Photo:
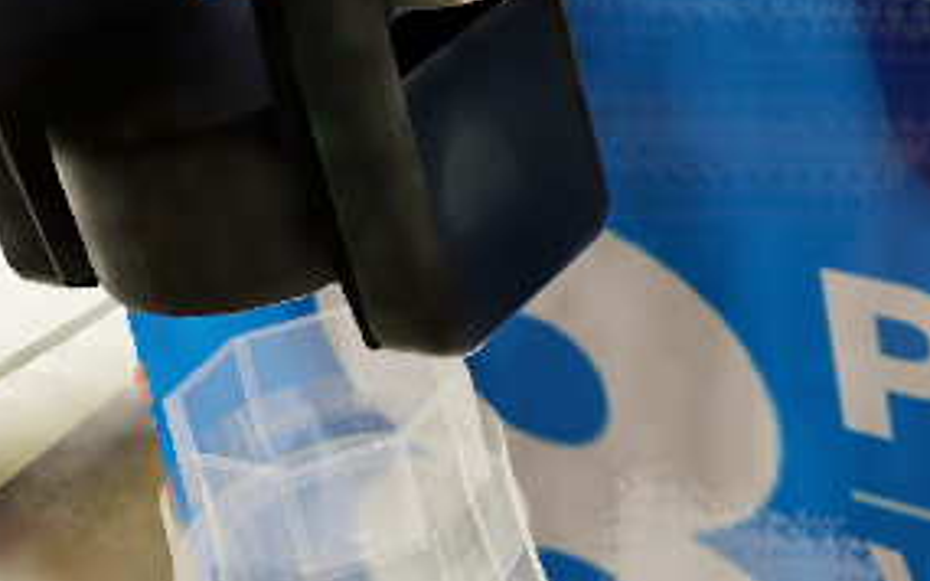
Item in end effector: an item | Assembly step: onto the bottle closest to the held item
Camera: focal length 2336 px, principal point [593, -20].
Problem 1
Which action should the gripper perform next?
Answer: Swing the item's top 7° right and 2° to the near side, pivoting on its bottom. Move the item 1.5 mm left and 3.6 mm to the far side. Then slide it straight on.
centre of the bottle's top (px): [314, 385]
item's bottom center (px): [293, 206]
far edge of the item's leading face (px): [276, 130]
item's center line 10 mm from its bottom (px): [250, 87]
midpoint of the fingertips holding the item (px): [309, 269]
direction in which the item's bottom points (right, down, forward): [0.27, 0.89, 0.36]
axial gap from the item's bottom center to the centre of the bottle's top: 17.4 mm
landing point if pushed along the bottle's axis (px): [338, 404]
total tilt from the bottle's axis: 7°
